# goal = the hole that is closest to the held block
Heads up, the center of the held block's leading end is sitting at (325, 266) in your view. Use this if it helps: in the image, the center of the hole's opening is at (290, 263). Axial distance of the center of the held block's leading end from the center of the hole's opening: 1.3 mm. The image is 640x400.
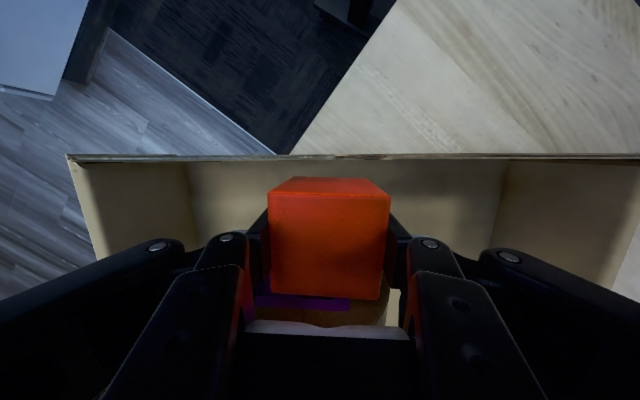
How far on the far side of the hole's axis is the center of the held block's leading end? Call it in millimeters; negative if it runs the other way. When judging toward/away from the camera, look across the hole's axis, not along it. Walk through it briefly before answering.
Leading end at (325, 266), hole at (290, 263)
Gap along the axis ≈ 1.3 mm
Pushed straight in, it lands at (325, 268)
Its miss has a component of 4.7 px toward the camera
Scale that way ≈ 0.95 px/mm
Offset = 4.7 / 0.95 = 4.9 mm
=> -4.9
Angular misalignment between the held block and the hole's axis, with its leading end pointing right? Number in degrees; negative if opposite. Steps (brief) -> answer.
Leading end at (325, 266)
50 mm back along its center line: (329, 184)
If it were straight, that would be at (328, 184)
The difference has a component of 0.2 px right
At about 1.84 px/mm, that's 0.2 / 1.84 = 0.1 mm
Its rear end leans asin(0.1 / 50) = 0° that way
=> 0
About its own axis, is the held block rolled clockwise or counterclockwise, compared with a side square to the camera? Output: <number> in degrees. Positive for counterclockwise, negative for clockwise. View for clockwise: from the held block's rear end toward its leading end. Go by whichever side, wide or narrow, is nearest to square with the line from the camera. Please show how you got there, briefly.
Across its leading end, its midline runs from (283, 263) to (369, 268)
Square to the camera, that would run from (283, 263) to (368, 268)
So it's rolled about 1° clockwise
=> -1
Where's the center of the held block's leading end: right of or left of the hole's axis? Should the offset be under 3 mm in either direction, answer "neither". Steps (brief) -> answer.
Leading end at (325, 266), hole at (290, 263)
Gap along the axis ≈ 1.3 mm
Pushed straight in, it lands at (325, 268)
Its miss has a component of 34.9 px right
Scale that way ≈ 1.63 px/mm
Offset = 34.9 / 1.63 = 21.4 mm
=> right
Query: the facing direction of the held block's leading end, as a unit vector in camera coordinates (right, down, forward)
[-0.03, 0.97, 0.24]
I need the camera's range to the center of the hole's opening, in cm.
12.6 cm
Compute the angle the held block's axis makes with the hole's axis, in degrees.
1
